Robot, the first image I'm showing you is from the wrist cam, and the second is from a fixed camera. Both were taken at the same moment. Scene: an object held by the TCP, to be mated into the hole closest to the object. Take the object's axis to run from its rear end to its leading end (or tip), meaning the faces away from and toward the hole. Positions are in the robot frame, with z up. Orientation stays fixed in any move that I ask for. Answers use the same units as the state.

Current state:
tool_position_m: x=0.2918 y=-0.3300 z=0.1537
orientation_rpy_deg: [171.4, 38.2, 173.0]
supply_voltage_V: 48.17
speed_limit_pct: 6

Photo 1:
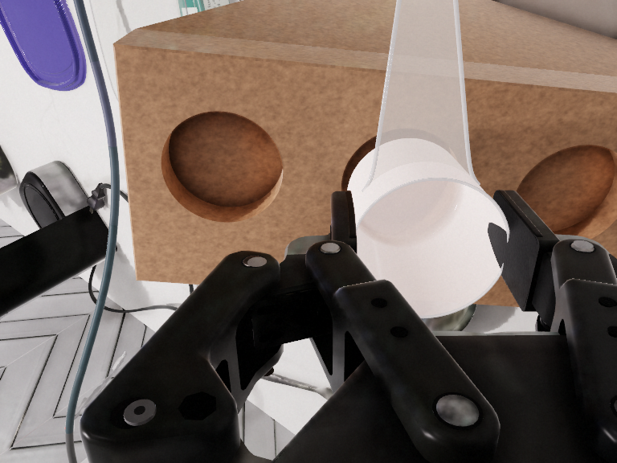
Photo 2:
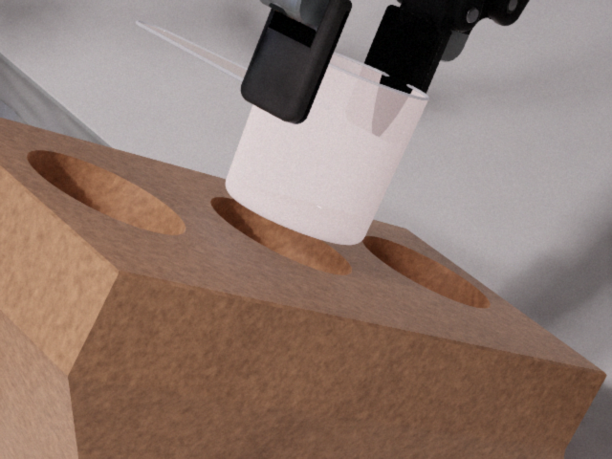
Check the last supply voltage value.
48.17 V

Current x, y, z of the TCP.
x=0.2918 y=-0.3300 z=0.1537
